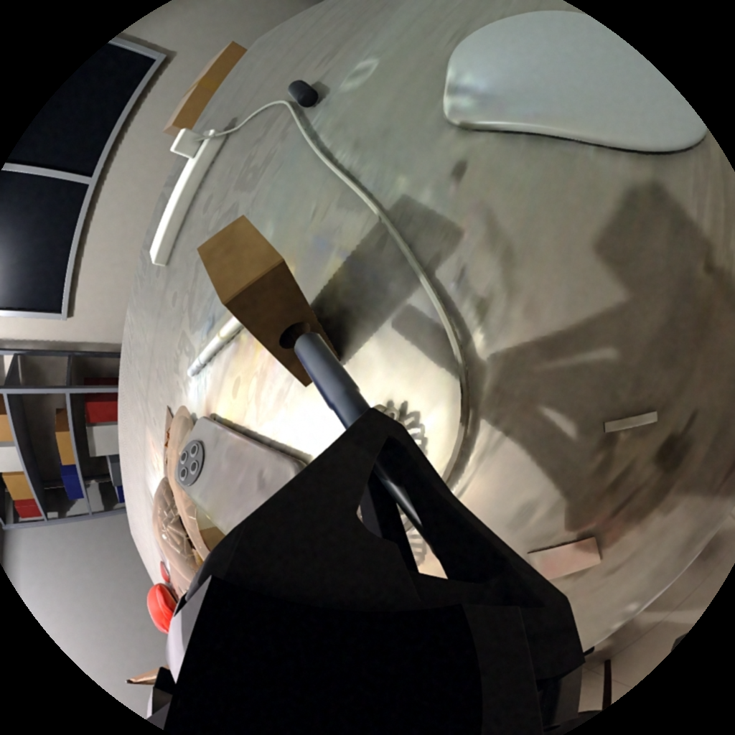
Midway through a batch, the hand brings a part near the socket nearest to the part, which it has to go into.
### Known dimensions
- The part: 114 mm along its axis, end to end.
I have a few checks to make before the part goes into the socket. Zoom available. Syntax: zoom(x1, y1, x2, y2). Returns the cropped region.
zoom(250, 290, 380, 420)
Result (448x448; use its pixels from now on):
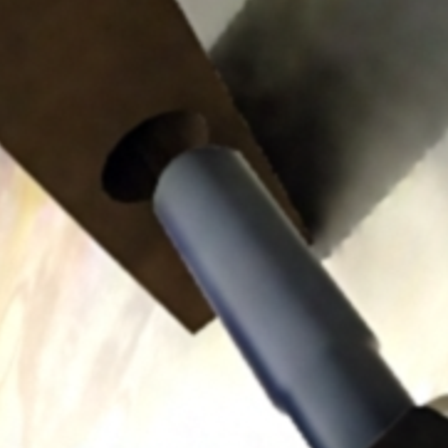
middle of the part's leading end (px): (192,175)
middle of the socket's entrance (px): (155,157)
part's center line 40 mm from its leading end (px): (354,413)
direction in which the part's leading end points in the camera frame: [-0.54, -0.67, 0.50]
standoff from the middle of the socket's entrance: 3 mm
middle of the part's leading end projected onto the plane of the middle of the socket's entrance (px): (180,159)
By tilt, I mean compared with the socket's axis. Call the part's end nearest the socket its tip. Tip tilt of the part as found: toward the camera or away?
As found, the tip is tilted 6° away from the camera.
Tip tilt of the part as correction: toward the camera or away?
As correction, the tip should be tilted 6° toward the camera.
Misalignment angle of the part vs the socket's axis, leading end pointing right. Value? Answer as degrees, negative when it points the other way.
3
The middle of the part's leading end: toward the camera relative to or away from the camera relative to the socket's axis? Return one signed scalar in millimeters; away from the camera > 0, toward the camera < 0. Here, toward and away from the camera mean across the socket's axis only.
3
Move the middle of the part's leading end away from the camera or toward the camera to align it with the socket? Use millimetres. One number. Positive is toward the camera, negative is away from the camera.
3
